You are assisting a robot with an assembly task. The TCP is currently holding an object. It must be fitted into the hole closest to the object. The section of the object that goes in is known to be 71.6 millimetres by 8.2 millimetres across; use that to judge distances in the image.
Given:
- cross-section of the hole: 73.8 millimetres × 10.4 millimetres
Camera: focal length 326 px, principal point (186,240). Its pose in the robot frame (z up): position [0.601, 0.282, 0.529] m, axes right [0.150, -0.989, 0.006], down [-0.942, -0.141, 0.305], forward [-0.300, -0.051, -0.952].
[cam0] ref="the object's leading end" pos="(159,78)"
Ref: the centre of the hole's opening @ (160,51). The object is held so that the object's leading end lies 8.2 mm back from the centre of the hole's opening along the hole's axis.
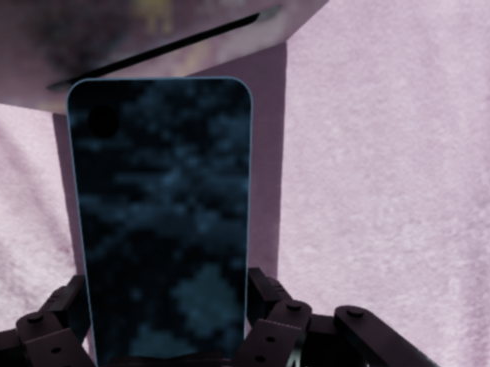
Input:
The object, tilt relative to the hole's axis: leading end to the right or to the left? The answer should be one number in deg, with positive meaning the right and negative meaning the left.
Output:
16
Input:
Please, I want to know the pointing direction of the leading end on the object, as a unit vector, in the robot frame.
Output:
[0.98, 0.18, -0.03]
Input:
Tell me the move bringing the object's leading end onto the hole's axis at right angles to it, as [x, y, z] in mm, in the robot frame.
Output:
[1.6, -3.3, 1.5]
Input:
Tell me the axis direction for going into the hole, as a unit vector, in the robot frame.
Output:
[0.90, 0.44, 0.00]
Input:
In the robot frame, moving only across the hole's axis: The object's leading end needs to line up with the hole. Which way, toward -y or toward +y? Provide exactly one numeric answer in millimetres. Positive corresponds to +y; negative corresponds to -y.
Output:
-3.3
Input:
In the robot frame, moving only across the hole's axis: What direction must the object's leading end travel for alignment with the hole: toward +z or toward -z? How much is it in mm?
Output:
+z, 1.5 mm
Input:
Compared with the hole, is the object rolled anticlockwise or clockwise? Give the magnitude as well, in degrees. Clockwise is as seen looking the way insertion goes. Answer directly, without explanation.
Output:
Clockwise, 3°
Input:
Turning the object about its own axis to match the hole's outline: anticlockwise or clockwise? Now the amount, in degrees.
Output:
Anticlockwise, 3°
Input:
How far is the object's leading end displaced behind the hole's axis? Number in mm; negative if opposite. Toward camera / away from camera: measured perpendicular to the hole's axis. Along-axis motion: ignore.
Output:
1.6
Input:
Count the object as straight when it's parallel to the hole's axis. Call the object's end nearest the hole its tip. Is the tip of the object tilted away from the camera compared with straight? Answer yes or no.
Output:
yes
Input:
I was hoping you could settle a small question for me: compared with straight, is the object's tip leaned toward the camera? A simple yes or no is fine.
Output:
No
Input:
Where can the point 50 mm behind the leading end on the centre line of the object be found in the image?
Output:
(164,207)
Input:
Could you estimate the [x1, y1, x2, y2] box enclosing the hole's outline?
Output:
[64, 11, 261, 85]
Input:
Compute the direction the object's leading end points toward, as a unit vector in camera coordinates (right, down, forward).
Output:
[-0.03, -0.96, -0.28]
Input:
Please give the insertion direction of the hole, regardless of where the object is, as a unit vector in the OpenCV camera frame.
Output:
[-0.30, -0.91, -0.29]
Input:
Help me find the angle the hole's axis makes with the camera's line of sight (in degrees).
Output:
77°
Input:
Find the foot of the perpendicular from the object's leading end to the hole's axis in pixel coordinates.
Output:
(167,74)
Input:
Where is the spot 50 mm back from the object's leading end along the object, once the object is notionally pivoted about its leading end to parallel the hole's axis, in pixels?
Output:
(196,201)
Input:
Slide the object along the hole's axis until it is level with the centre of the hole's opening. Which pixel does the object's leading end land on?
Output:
(151,55)
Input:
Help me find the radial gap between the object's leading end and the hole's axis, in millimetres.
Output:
4.0 mm
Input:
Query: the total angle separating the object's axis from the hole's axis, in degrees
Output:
16°
